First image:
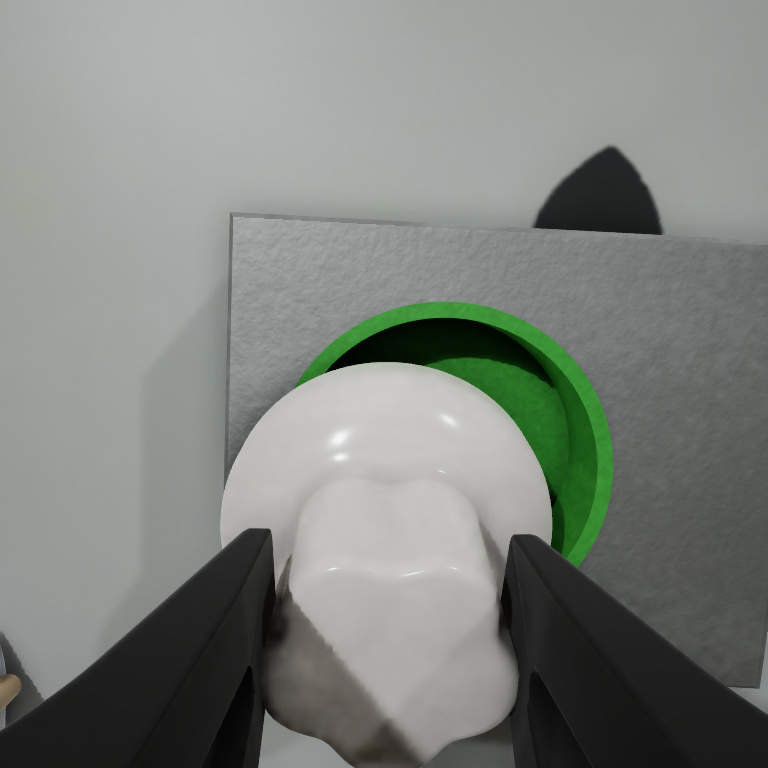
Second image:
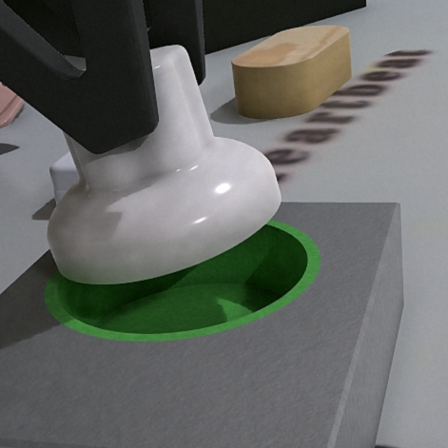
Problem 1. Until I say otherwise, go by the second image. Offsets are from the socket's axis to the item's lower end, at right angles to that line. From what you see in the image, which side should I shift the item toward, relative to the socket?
The right
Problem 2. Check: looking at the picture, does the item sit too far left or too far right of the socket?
Too far left
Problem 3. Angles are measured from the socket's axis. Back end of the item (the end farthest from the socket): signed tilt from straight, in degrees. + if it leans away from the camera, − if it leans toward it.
3°
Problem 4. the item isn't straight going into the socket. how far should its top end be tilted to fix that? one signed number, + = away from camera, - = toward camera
-3°
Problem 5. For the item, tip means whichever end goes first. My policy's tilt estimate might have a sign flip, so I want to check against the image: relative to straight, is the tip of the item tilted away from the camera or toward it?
The tip is tilted toward the camera.
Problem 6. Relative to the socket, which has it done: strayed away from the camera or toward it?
away
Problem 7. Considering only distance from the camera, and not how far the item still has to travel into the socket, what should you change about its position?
Move it closer to the camera
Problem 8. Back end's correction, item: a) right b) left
a
